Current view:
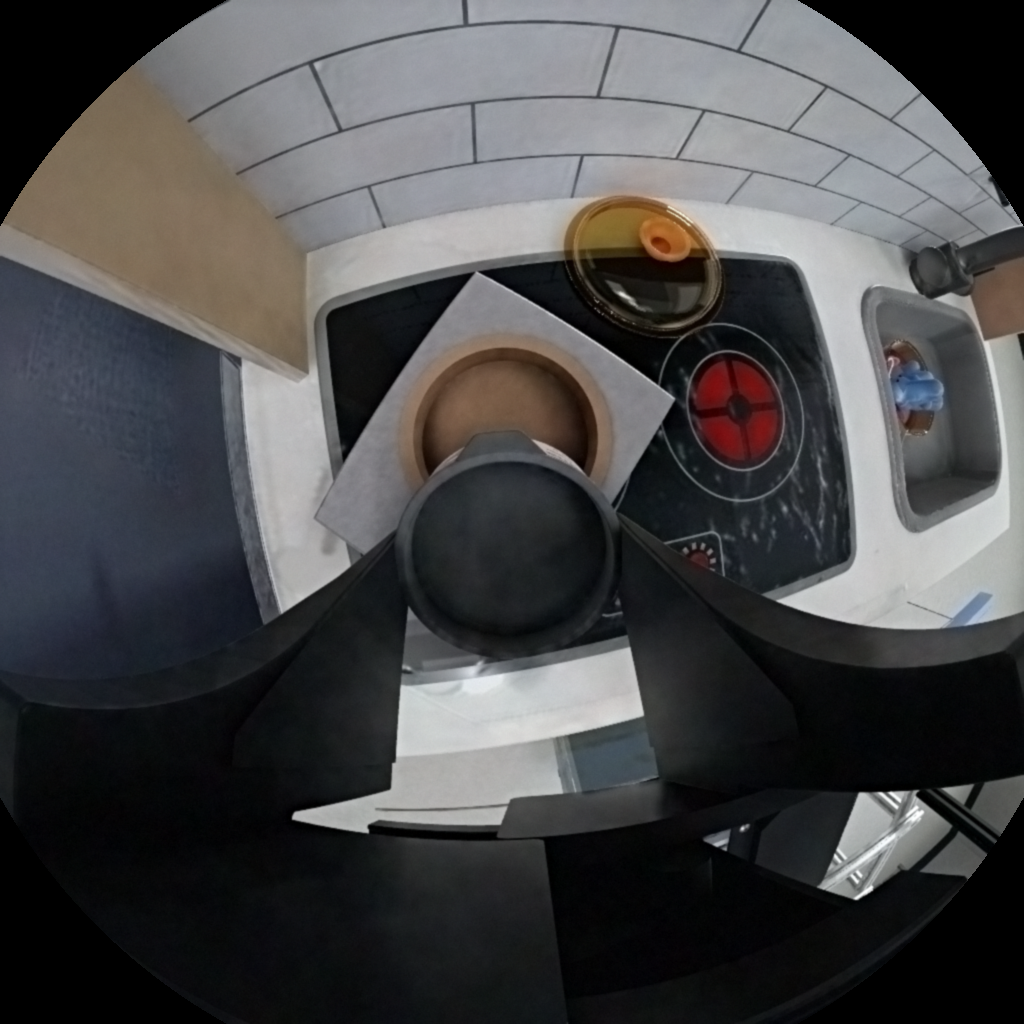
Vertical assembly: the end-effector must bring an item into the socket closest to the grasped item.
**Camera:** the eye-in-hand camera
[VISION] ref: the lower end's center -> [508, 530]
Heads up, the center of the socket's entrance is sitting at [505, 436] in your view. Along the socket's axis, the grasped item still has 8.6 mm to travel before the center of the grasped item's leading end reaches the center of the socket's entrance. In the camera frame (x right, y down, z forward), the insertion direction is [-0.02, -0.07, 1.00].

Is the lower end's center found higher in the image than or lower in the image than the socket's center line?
lower
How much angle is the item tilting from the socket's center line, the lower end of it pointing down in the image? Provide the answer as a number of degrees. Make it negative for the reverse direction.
-14
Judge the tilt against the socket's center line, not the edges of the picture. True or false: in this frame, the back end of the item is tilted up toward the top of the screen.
False
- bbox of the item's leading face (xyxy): [415, 436, 601, 610]
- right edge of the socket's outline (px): [597, 437]
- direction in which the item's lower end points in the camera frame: [-0.02, -0.32, 0.95]
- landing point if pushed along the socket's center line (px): [508, 528]
